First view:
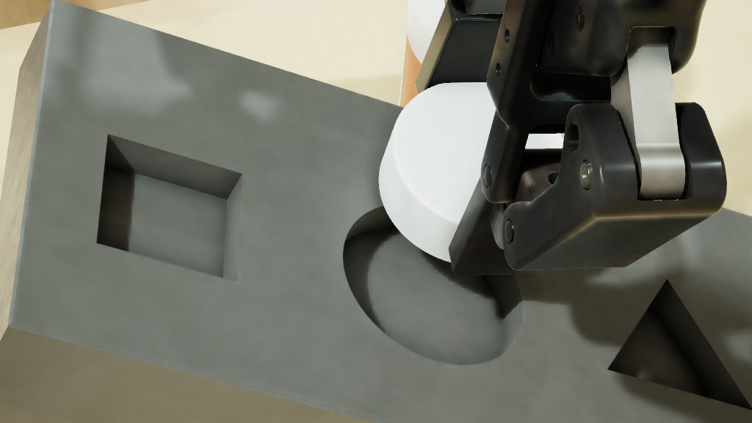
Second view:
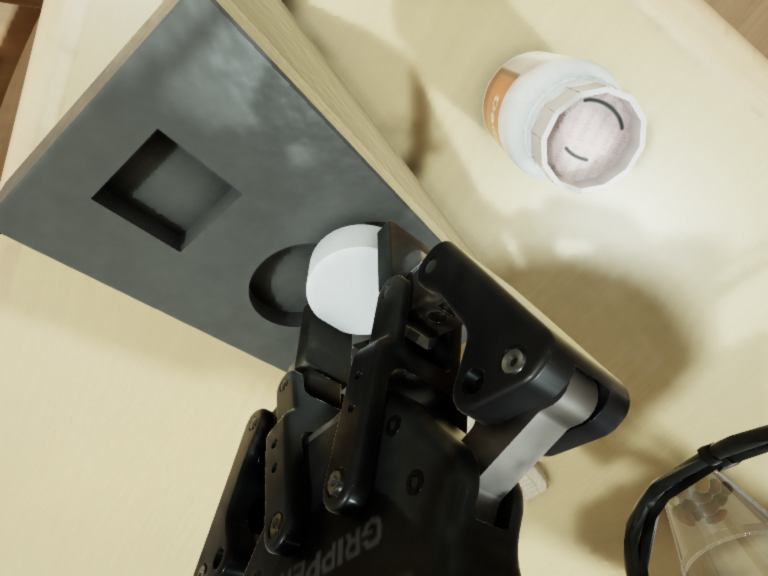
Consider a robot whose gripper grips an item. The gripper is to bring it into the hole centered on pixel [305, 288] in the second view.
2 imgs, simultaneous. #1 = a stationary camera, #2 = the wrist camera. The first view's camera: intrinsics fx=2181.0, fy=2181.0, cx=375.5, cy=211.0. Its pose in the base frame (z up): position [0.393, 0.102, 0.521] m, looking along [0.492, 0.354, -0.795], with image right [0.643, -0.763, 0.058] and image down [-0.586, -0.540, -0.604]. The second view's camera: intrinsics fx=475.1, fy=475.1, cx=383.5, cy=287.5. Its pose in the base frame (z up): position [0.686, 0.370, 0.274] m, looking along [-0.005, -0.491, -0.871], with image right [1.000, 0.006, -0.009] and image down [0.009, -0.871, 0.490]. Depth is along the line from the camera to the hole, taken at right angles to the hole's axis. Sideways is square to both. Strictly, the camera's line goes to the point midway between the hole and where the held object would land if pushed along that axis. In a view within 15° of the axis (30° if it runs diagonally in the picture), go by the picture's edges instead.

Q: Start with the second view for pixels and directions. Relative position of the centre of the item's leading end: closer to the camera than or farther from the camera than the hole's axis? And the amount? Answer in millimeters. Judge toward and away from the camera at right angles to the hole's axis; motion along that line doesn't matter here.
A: 7 mm closer
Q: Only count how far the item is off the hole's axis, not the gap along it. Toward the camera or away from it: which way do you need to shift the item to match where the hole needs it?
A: Away
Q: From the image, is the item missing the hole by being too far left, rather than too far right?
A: No
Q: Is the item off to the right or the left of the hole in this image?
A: The right
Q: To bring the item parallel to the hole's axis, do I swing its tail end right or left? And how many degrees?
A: 14° right
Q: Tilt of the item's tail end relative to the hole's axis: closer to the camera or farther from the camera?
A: closer
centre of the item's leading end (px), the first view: (466, 190)
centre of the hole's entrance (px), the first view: (434, 282)
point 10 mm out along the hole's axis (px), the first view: (452, 257)
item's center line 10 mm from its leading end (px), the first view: (475, 168)
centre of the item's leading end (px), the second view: (362, 269)
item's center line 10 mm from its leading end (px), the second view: (362, 284)
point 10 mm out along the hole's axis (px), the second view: (309, 303)
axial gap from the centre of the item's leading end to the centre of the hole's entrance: 8 mm
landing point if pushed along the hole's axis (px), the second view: (358, 258)
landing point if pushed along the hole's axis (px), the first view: (452, 209)
